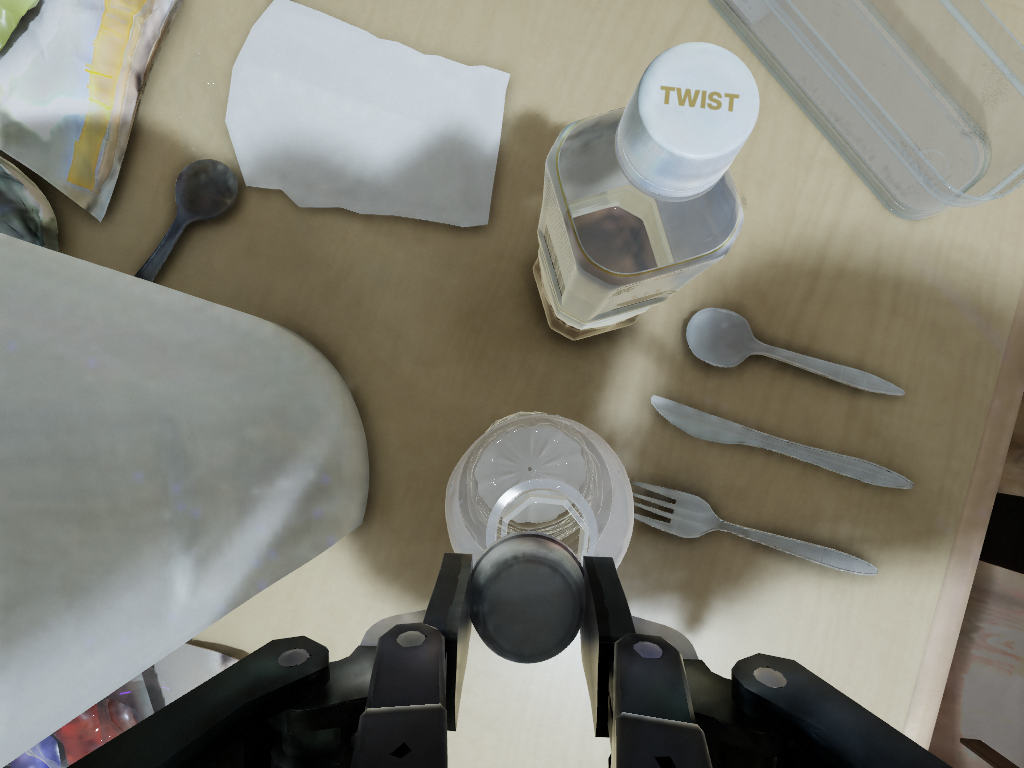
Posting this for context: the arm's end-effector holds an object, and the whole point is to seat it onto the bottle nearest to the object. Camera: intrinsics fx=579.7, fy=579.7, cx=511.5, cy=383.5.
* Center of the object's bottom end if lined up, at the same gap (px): x=545, y=550
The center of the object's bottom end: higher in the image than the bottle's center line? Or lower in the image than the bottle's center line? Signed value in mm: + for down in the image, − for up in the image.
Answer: 10.1
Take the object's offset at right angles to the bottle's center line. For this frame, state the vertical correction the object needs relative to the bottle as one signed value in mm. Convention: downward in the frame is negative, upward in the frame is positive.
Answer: +10.1 mm
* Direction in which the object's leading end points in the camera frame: [0.00, 0.02, 1.00]
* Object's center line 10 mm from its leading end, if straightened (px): x=528, y=605
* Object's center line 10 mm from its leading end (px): x=528, y=606
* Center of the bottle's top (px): x=544, y=542
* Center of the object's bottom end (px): x=527, y=591
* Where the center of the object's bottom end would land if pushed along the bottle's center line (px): x=526, y=581
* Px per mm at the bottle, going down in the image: 3.8
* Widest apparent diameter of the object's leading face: 122 px
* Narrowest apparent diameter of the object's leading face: 119 px
